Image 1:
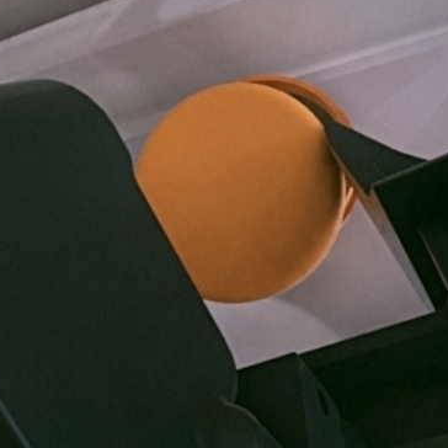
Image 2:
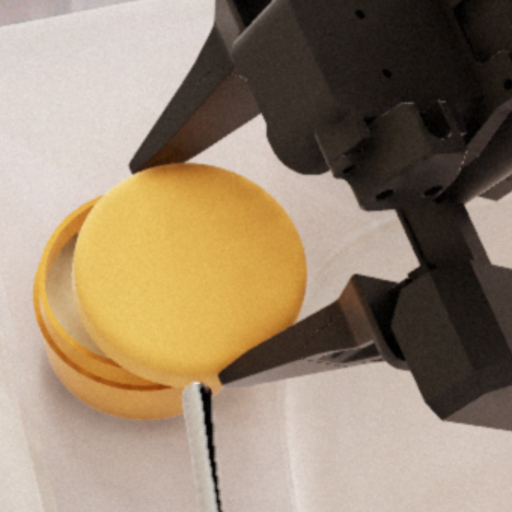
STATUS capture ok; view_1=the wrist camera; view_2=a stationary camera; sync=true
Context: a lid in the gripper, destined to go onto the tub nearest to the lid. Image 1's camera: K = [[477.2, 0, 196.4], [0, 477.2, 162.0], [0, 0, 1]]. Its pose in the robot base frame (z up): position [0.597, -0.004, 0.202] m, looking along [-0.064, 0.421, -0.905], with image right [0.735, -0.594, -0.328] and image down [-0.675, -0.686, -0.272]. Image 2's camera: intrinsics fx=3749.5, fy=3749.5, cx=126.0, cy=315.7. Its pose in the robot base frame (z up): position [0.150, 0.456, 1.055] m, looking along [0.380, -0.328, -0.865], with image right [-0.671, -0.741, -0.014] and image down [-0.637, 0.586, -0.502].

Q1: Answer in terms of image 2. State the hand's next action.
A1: Tilt the lid's rear end 5 degrees left and 6 degrees away from the camera, pivoting on its lower end. Shift the lid 13.8 mm left and 5.9 mm away from the camera. Then slide it straight on.
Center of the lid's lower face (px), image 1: (237, 192)
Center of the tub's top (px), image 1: (258, 159)
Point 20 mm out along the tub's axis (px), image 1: (245, 142)
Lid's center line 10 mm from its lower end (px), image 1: (226, 188)
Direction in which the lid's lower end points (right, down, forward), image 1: [0.43, 0.19, 0.88]
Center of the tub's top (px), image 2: (144, 277)
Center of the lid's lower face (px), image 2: (188, 281)
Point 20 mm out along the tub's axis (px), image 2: (143, 244)
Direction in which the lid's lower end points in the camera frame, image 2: [-0.07, 0.41, 0.91]
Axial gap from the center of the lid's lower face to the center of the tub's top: 7.1 mm
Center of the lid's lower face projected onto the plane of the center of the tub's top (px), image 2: (188, 292)
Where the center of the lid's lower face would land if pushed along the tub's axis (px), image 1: (242, 196)
